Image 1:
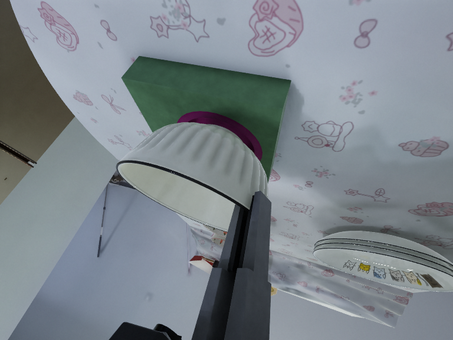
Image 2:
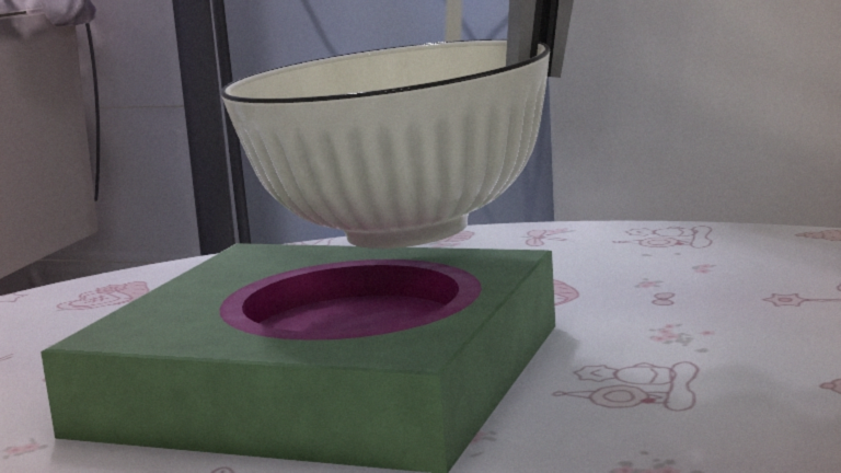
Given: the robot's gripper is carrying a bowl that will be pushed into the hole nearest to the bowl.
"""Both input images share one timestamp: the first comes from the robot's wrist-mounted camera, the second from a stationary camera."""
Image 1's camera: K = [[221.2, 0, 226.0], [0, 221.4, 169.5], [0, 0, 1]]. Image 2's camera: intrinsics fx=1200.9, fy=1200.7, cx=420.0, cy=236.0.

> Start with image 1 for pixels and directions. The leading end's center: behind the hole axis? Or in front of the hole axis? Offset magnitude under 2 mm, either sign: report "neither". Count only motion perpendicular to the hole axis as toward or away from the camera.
In front

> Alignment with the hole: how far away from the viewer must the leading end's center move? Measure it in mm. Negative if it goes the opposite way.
+32.9

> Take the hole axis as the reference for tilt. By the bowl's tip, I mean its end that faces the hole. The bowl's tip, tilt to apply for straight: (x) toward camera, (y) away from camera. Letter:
y

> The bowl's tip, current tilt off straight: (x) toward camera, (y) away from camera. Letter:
x

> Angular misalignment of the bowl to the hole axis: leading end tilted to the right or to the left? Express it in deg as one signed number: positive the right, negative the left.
+2

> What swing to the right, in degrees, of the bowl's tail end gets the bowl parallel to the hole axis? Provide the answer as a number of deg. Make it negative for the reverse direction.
+2

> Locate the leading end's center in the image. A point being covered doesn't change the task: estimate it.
(220, 141)

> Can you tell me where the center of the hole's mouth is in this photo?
(218, 144)

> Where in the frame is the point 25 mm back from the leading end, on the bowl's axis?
(209, 165)

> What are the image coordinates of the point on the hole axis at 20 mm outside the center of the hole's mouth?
(211, 160)

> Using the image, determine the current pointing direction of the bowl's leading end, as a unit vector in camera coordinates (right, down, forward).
[0.36, -0.84, 0.40]

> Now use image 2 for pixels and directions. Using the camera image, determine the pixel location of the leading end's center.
(407, 230)

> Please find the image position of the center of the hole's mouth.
(350, 295)

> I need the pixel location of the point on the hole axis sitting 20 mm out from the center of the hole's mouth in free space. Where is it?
(345, 242)

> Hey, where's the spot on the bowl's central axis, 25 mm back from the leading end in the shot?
(398, 166)

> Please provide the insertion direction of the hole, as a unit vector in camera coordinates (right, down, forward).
[0.08, 0.97, 0.25]

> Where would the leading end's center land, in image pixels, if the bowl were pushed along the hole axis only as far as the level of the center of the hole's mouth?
(410, 272)

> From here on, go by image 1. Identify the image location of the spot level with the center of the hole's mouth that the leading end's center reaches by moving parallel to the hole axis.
(226, 127)

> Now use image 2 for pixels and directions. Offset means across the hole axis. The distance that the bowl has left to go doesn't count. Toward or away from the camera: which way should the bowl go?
Toward the camera

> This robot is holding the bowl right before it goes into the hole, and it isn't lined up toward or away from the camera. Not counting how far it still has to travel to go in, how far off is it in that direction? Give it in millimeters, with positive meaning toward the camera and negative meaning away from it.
-23.6 mm
